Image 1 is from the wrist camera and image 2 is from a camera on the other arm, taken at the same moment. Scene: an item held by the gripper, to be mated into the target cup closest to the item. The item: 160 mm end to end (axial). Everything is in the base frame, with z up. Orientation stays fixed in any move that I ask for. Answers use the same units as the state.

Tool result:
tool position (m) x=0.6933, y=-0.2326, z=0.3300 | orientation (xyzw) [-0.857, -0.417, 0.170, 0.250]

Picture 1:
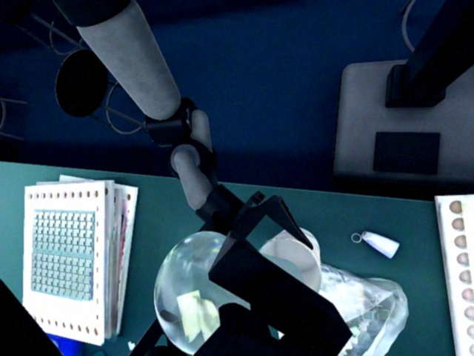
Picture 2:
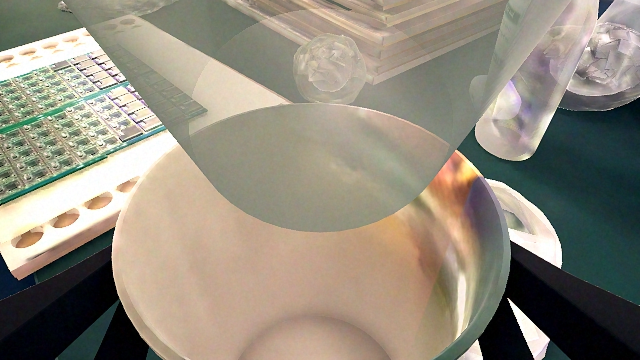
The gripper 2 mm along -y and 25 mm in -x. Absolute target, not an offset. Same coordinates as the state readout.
x=0.6683, y=-0.2346, z=0.3300
